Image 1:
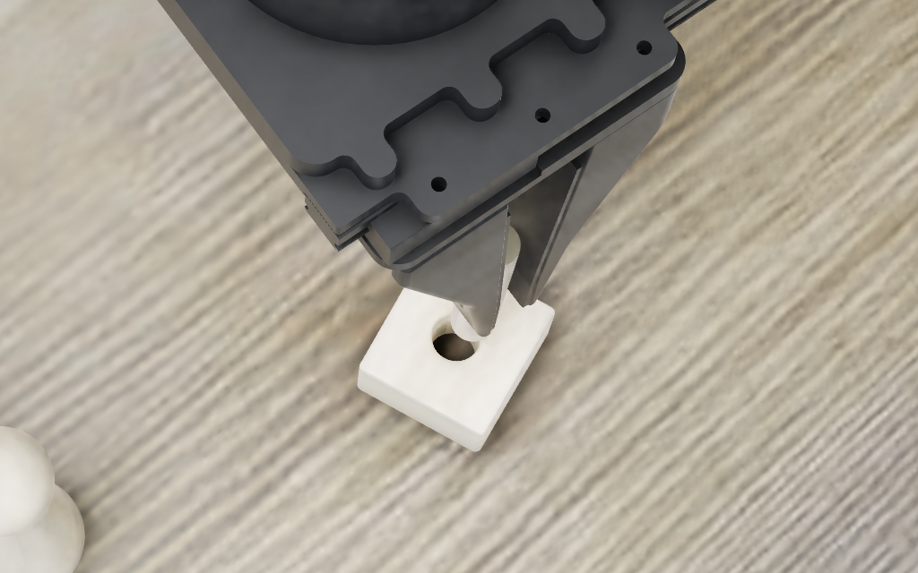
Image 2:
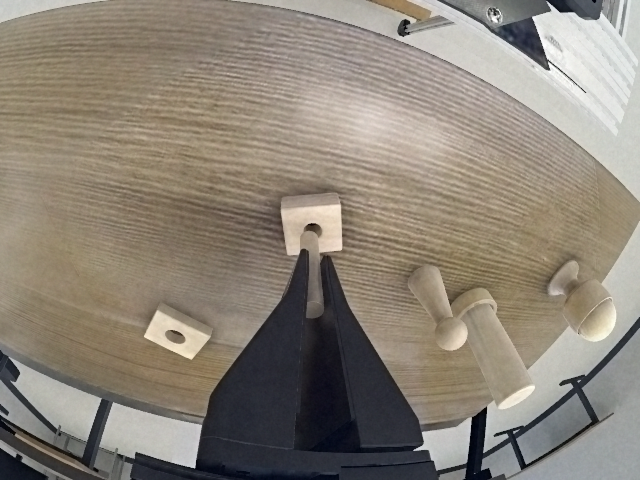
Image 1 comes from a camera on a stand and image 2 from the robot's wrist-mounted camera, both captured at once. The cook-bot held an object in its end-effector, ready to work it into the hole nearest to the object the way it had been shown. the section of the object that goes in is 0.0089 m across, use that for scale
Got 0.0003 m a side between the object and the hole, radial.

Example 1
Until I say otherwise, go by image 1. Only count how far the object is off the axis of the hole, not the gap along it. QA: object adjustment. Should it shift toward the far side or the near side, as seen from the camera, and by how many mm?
Near side, 1.5 mm
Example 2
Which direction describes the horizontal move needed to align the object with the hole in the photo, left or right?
Left
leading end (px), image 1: (472, 320)
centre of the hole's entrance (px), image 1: (456, 336)
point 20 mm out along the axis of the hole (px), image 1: (463, 308)
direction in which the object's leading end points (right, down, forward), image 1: [-0.07, 0.30, 0.95]
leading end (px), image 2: (309, 237)
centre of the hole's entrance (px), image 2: (312, 231)
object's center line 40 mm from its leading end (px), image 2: (311, 294)
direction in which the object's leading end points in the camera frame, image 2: [-0.05, -0.54, 0.84]
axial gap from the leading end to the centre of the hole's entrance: 8.5 mm
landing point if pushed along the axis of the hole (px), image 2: (308, 229)
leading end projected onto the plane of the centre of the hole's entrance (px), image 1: (469, 332)
